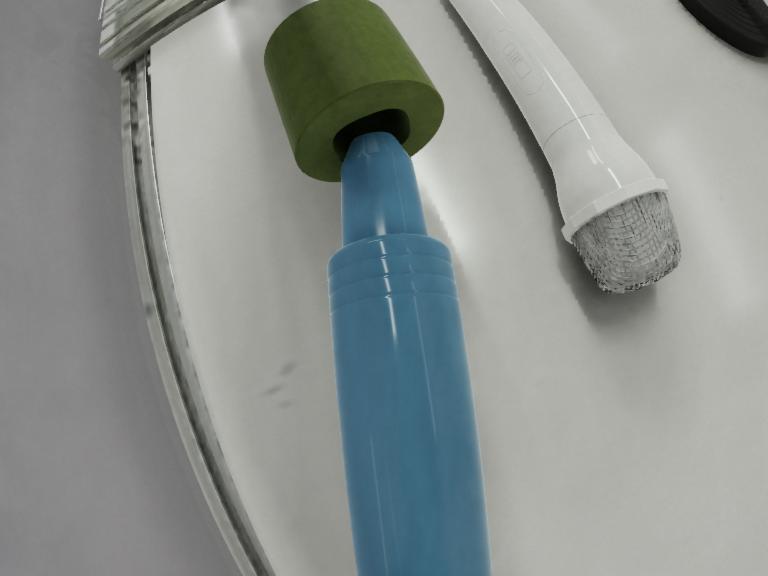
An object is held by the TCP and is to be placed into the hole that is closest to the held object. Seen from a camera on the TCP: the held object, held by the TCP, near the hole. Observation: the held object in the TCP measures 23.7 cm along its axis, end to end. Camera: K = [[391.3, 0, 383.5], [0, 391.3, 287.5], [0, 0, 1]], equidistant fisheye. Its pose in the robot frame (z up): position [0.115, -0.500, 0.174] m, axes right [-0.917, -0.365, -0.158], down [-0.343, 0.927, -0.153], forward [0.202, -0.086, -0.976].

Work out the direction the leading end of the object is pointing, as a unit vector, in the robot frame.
[0.48, -0.87, -0.11]
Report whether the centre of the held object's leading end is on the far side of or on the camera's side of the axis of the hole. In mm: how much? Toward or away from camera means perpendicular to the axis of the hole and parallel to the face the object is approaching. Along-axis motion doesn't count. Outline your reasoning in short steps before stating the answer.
Leading end at (375, 148), hole at (372, 138)
Gap along the axis ≈ 2.1 mm
Pushed straight in, it lands at (372, 143)
Its miss has a component of 4.3 px away from the camera
Scale that way ≈ 1.75 px/mm
Offset = 4.3 / 1.75 = 2.5 mm
Answer: Far side, 2.5 mm
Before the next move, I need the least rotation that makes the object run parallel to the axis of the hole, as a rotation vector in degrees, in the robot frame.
[-4, -4, 14]
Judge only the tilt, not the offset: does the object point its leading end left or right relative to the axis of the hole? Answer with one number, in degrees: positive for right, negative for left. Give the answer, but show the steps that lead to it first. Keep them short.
Leading end at (375, 148)
50 mm back along its center line: (394, 312)
If it were straight, that would be at (443, 302)
The difference has a component of 47.6 px left
At about 3.9 px/mm, that's 47.6 / 3.9 = 12.2 mm
Its back end leans asin(12.2 / 50) = 14° that way, so its leading end points right
Answer: 14
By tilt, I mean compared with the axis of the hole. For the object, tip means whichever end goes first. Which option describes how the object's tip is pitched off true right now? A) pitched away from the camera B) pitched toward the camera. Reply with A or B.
A
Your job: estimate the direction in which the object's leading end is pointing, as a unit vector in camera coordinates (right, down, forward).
[-0.11, -0.96, 0.28]
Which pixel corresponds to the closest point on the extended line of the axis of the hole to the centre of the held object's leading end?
(375, 143)
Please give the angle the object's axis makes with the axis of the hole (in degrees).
16°
